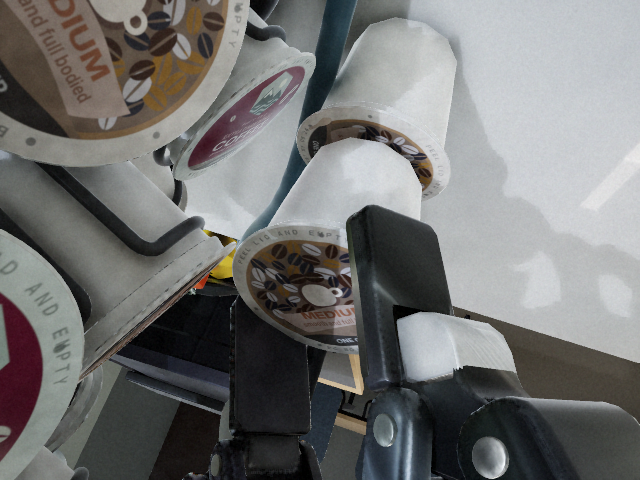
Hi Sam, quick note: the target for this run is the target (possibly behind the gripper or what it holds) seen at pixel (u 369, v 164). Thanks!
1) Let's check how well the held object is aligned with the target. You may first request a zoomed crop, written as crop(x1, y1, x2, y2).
crop(170, 80, 520, 430)
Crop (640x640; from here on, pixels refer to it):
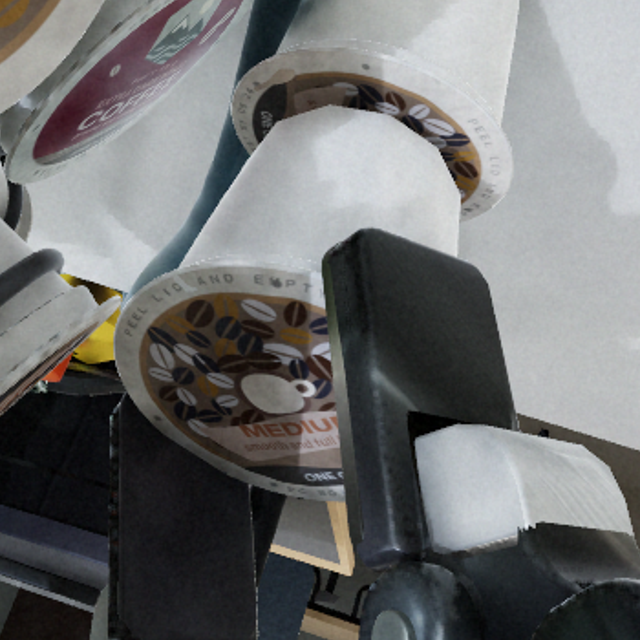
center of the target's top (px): (365, 155)
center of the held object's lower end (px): (351, 195)
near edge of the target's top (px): (394, 66)
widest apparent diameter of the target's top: 288 px
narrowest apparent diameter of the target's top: 160 px
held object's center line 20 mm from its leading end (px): (325, 274)
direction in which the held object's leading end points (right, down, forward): [0.26, -0.70, 0.67]
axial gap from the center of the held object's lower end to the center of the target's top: 8.5 mm
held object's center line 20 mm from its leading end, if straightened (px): (318, 296)
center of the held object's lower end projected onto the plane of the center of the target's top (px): (364, 155)
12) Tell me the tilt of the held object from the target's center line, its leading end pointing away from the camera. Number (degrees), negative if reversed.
19.1
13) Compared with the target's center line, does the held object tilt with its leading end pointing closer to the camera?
no
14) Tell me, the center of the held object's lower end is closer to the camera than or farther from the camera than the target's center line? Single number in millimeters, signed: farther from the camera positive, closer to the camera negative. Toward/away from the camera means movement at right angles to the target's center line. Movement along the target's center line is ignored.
0.1
